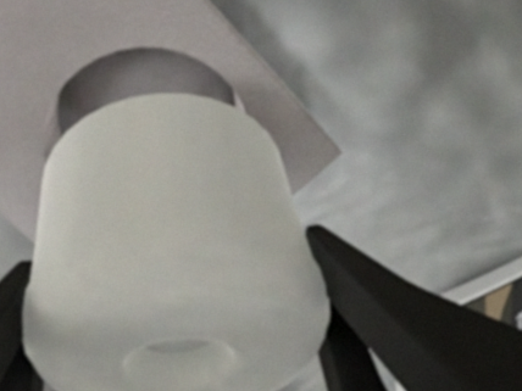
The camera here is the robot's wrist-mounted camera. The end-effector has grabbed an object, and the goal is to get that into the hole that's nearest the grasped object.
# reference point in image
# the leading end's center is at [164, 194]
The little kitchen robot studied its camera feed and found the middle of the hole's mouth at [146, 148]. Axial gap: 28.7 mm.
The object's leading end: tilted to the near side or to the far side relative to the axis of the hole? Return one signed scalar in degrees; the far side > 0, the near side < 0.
-15
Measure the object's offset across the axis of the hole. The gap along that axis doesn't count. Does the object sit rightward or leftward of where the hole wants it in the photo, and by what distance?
Rightward, 4.1 mm
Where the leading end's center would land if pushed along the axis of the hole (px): [161, 147]
